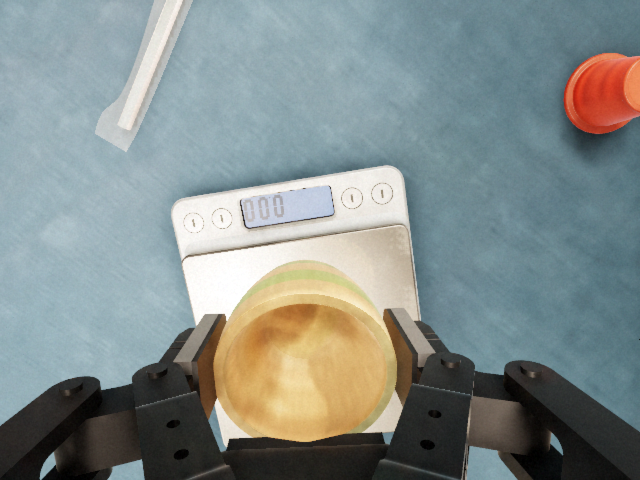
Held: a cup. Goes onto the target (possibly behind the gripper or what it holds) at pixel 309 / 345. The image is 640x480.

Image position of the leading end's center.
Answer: (305, 311)
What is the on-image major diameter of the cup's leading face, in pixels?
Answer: 113 px
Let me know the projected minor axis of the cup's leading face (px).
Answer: 101 px
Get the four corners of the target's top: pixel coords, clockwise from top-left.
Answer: (178, 256), (409, 222), (434, 429), (224, 451)
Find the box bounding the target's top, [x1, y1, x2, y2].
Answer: [178, 222, 434, 451]
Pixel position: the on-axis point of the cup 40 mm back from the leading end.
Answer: (306, 367)
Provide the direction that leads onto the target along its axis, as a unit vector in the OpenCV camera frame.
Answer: [0.05, -0.21, 0.98]
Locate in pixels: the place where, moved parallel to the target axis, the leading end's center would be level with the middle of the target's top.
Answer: (306, 306)
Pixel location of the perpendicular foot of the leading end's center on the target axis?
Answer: (308, 351)
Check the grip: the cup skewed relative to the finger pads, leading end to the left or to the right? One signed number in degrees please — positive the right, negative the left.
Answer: 0
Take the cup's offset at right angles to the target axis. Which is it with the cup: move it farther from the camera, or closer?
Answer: Move it farther from the camera, 17.8 mm.
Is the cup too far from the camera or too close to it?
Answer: Too close to the camera, by 17.8 mm.
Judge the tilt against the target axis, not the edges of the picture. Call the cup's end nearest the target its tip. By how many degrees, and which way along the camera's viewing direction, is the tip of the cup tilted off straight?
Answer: 4° toward the camera
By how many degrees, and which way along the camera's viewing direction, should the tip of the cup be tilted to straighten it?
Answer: 4° away from the camera
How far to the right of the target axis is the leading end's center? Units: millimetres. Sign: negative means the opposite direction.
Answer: -4.6
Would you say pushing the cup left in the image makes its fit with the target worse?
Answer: Yes
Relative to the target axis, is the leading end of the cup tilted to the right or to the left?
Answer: left
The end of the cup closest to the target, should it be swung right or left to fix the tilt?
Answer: It should be swung right.
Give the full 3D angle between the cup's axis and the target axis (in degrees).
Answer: 8°
